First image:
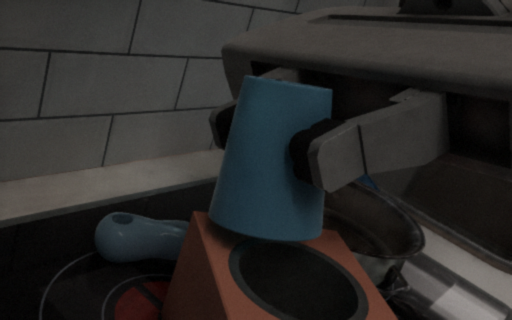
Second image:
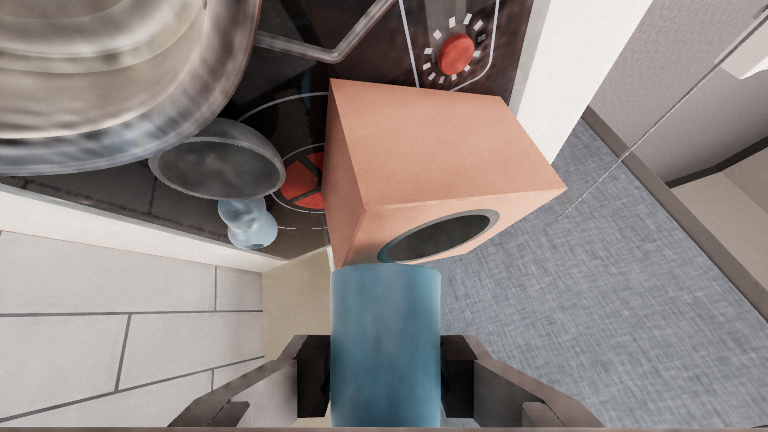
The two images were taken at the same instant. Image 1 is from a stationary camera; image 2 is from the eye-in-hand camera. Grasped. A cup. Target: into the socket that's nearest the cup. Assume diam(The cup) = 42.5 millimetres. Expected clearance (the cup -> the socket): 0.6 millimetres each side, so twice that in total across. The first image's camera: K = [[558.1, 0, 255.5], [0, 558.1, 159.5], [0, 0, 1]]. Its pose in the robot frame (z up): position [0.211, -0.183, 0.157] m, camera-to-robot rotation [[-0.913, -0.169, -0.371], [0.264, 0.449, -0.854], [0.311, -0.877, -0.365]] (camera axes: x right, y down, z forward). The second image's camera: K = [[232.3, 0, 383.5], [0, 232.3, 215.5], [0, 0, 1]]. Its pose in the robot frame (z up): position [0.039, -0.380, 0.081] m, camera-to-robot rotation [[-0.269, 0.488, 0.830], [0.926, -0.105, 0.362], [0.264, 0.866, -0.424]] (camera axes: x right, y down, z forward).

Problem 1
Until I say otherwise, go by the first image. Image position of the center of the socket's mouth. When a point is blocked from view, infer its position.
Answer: [298, 279]
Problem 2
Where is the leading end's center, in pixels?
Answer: [264, 222]
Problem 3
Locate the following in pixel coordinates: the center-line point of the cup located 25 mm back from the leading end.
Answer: [276, 156]
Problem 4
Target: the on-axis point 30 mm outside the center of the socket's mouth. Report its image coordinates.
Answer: [330, 206]
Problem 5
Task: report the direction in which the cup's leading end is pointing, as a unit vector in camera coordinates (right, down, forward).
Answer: [-0.16, 0.97, 0.17]
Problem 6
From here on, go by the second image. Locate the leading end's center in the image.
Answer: [385, 276]
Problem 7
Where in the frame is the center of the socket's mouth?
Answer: [437, 241]
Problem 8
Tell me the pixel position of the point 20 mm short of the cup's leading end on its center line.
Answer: [385, 332]
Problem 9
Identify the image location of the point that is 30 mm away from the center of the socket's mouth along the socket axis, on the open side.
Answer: [467, 317]
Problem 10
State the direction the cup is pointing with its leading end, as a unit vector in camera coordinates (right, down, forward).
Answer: [0.00, -0.90, 0.43]
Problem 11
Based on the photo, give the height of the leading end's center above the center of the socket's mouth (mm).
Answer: 7.7 mm
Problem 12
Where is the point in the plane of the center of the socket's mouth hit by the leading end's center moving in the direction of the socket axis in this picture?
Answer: [380, 257]
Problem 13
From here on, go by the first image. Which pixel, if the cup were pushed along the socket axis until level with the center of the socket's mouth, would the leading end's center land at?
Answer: [258, 239]
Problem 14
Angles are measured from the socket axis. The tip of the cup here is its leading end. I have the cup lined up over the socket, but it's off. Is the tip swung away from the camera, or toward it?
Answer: Toward the camera.
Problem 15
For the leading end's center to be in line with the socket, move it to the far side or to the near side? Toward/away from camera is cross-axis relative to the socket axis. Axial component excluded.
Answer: Near side
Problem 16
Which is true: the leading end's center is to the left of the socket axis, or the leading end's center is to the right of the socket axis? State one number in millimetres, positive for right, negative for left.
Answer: -18.9
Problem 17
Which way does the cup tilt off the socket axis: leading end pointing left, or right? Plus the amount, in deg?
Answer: Right, 11°
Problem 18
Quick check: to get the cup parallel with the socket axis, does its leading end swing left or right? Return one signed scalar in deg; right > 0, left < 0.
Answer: -11
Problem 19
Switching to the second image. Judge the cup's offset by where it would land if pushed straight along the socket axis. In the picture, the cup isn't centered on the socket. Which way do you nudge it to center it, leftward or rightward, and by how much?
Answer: Rightward, 24.3 mm
